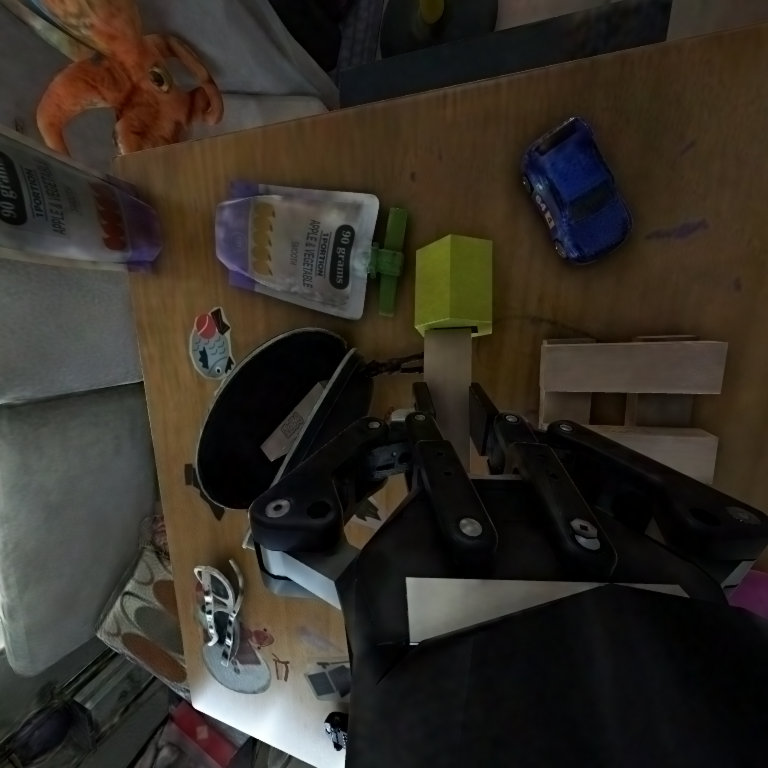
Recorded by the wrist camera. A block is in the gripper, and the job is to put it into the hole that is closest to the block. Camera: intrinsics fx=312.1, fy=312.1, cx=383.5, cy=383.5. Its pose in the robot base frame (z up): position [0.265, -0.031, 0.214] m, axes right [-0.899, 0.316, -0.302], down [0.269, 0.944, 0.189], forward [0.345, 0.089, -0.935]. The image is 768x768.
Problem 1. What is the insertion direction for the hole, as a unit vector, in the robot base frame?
[-0.27, -0.92, -0.28]

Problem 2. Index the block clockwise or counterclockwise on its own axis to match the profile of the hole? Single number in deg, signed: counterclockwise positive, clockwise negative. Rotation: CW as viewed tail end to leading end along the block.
2

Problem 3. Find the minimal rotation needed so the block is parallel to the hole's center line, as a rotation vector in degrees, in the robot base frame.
[1, 0, 0]

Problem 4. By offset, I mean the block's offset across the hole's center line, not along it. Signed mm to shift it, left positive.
-3.0 mm

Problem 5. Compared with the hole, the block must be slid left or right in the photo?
Right

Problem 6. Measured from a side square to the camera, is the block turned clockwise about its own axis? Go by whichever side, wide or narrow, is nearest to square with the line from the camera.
No

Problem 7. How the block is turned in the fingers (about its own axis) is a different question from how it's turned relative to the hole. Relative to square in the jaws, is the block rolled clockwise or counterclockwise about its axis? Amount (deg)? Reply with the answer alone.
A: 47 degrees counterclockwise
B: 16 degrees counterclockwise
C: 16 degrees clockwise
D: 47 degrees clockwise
B
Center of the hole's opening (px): x=454, y=330
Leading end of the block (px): x=448, y=332
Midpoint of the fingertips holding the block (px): x=444, y=398
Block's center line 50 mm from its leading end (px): x=447, y=424
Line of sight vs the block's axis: 77 degrees
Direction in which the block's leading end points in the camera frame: [0.02, -1.00, 0.06]
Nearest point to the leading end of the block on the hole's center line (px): x=453, y=333
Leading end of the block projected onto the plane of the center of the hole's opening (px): x=448, y=329
